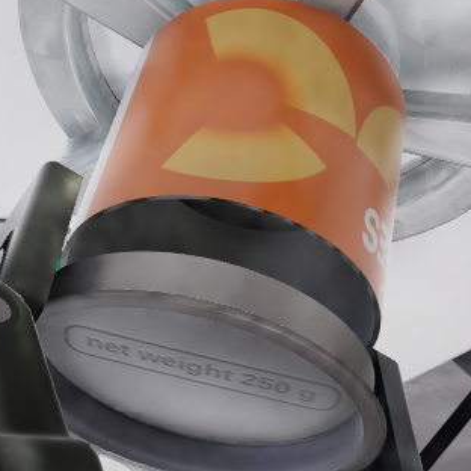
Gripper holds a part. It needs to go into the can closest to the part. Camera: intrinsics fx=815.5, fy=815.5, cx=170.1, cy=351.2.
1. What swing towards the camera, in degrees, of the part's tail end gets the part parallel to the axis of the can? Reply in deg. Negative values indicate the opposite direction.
+1
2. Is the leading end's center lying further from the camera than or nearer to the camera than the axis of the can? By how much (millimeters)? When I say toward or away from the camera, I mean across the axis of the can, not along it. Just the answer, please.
12.7 mm nearer
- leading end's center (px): [196, 362]
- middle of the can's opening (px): [215, 306]
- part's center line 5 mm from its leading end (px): [190, 386]
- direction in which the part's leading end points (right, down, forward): [0.23, -0.84, 0.49]
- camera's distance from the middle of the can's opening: 16.4 cm
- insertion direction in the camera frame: [0.23, -0.83, 0.50]
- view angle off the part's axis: 61°
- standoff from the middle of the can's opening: 20.8 mm
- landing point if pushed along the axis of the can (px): [221, 268]
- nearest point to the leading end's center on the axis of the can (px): [193, 396]
